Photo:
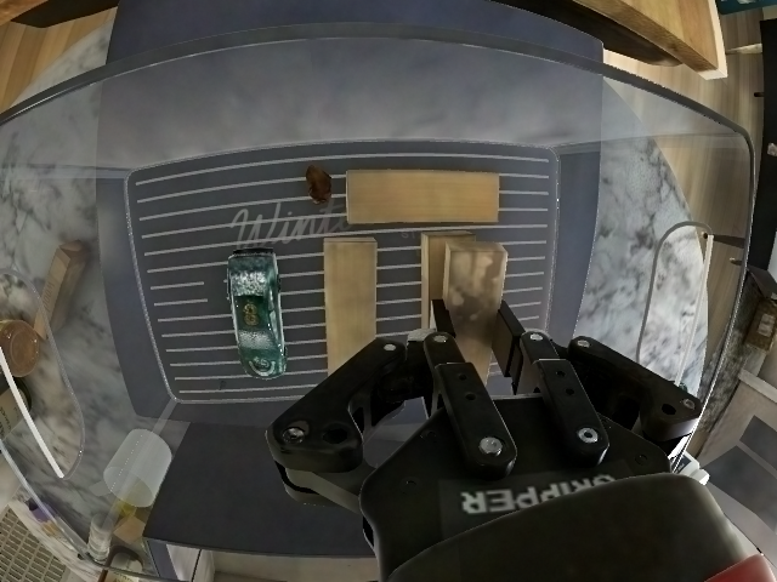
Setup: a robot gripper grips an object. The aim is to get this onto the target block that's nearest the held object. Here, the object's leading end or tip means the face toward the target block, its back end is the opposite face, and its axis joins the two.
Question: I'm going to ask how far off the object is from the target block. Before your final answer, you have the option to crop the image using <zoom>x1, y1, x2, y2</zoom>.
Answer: <zoom>310, 160, 590, 440</zoom>
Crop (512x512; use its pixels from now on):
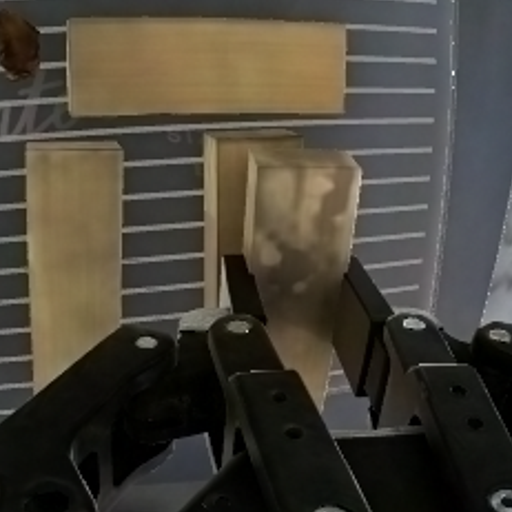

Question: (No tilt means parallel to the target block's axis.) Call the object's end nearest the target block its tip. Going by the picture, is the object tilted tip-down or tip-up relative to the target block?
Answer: tip-up

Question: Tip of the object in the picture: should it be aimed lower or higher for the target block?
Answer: lower

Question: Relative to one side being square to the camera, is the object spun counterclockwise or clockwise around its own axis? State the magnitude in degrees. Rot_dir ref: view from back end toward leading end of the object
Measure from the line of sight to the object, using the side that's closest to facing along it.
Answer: Clockwise, 23°

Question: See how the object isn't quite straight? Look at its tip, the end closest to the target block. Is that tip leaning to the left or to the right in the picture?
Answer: Right

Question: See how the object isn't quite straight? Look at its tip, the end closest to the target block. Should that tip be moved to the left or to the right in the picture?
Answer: Left

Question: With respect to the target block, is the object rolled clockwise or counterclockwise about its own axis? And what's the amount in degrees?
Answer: Clockwise, 1°

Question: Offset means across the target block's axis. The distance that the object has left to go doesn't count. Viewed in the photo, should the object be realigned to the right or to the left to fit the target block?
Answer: Left

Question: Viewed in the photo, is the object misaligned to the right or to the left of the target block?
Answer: Right

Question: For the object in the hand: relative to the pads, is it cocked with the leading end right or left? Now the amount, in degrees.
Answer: 0°

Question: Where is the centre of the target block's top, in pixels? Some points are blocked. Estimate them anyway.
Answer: (259, 269)

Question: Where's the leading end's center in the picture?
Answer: (285, 280)

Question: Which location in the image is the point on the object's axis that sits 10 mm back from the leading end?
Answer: (291, 298)

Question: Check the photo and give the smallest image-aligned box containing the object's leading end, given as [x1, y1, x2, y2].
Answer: [230, 146, 346, 388]

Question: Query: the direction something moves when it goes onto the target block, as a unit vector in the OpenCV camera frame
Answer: [-0.16, -0.30, 0.94]

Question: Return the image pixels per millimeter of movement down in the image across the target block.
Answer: 3.3

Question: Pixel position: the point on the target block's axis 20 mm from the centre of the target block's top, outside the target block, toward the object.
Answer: (284, 295)

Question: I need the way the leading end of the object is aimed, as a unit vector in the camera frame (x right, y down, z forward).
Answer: [0.02, -0.43, 0.90]

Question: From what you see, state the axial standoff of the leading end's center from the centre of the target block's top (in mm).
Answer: 9 mm

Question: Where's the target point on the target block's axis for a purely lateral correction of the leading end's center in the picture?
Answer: (270, 280)
